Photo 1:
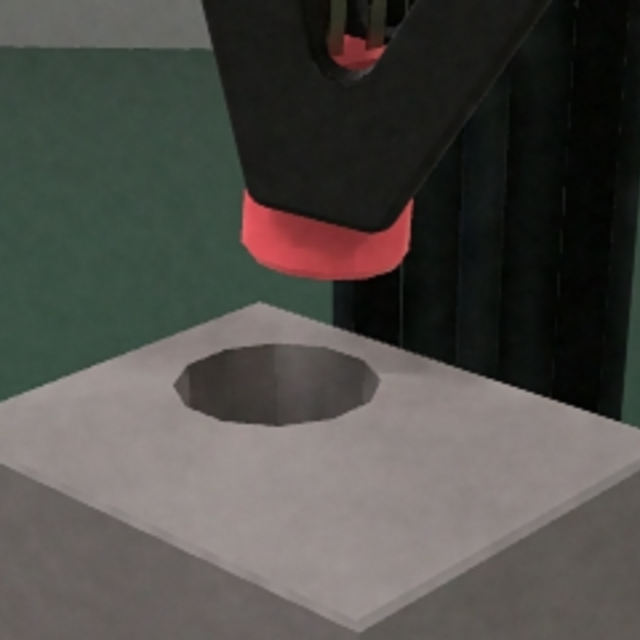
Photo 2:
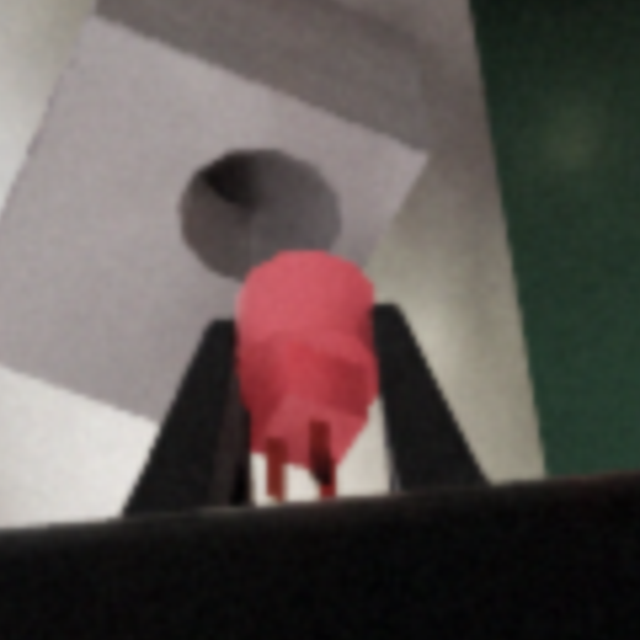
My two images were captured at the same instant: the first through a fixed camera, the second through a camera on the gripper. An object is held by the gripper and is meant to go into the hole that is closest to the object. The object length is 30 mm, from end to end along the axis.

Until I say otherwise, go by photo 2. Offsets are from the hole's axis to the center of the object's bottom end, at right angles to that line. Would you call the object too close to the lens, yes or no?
No
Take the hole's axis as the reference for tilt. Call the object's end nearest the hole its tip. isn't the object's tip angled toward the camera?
yes
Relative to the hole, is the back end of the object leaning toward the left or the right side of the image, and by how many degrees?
Toward the right side, 2 degrees
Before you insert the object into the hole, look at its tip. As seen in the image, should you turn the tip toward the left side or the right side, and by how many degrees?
The right side, 2 degrees
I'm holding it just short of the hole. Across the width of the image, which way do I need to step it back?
To the left.
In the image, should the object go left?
Yes
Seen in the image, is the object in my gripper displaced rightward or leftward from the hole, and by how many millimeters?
Rightward, 7 mm
